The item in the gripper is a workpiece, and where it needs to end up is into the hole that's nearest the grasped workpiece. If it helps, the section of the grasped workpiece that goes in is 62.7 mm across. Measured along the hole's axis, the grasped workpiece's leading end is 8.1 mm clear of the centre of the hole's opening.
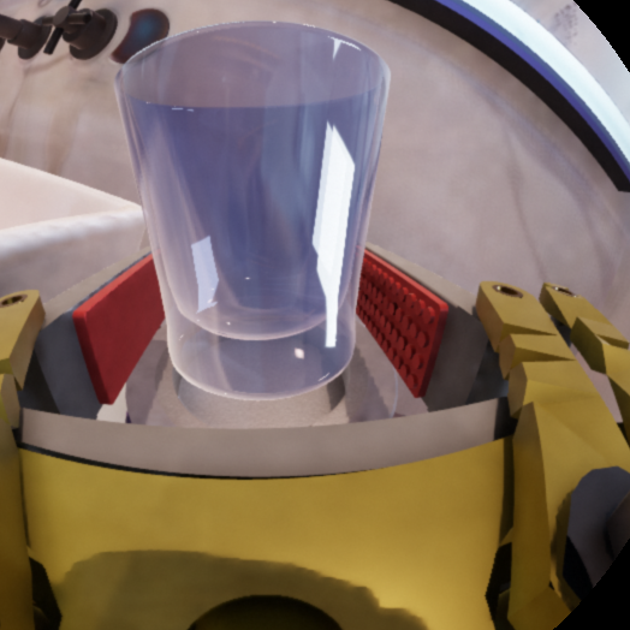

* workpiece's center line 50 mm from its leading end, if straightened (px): (257, 193)
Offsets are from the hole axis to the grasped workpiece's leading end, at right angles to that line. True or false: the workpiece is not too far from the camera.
False
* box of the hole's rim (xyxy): [172, 313, 349, 436]
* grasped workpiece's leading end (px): (261, 342)
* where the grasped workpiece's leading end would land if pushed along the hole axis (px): (261, 359)
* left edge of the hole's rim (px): (173, 362)
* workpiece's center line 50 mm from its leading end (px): (256, 191)
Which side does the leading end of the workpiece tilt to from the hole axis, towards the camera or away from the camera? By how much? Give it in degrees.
towards, 6.6 deg
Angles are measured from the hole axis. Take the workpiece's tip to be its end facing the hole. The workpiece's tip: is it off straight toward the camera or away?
Toward, by 6.6°.
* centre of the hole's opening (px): (260, 362)
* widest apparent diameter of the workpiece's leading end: 180 px
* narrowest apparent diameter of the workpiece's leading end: 99 px
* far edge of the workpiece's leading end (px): (260, 304)
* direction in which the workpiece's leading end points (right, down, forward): [0.03, 0.91, 0.42]
